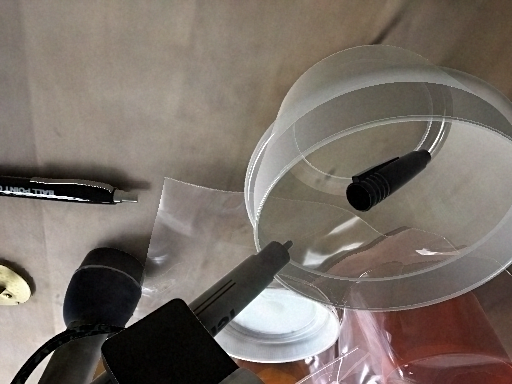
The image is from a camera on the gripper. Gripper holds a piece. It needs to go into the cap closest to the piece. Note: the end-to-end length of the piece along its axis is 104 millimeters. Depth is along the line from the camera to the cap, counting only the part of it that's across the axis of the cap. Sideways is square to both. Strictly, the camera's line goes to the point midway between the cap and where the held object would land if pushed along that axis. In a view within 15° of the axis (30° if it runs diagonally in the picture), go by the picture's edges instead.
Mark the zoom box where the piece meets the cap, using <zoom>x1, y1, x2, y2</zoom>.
<zoom>190, 100, 430, 340</zoom>
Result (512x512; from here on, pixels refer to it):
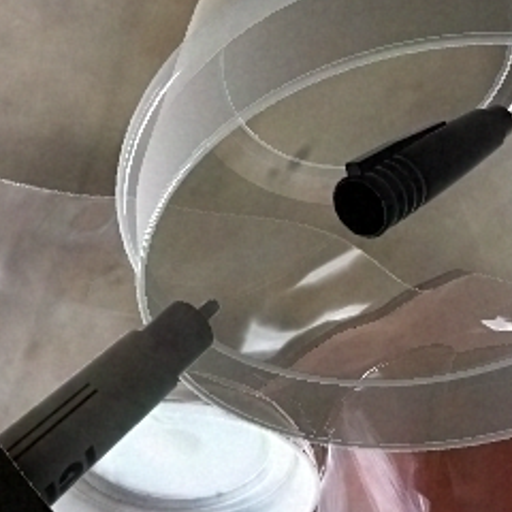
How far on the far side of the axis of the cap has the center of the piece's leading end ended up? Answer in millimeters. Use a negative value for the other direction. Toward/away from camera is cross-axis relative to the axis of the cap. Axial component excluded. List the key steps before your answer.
Leading end at (217, 302), cap at (359, 208)
Gap along the axis ≈ 35.7 mm
Pushed straight in, it lands at (350, 218)
Its miss has a component of 12.9 px further from the camera
Scale that way ≈ 3.98 px/mm
Offset = 12.9 / 3.98 = 3.2 mm
=> 3.2
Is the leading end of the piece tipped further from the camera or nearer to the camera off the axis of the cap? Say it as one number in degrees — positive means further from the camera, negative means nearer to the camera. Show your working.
If it were straight, the piece would be seen about 56° from end-on
It's seen about 52° from end-on
Its back end leans 56 - 52 = 4° nearer to the camera, so its leading end points further from the camera
=> 4
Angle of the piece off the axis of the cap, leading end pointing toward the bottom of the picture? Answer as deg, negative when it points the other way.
-7
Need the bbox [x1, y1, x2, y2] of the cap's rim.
[334, 180, 384, 235]
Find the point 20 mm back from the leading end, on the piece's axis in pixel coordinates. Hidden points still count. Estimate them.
(135, 373)
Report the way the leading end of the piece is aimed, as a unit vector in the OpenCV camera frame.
[0.65, -0.43, 0.62]
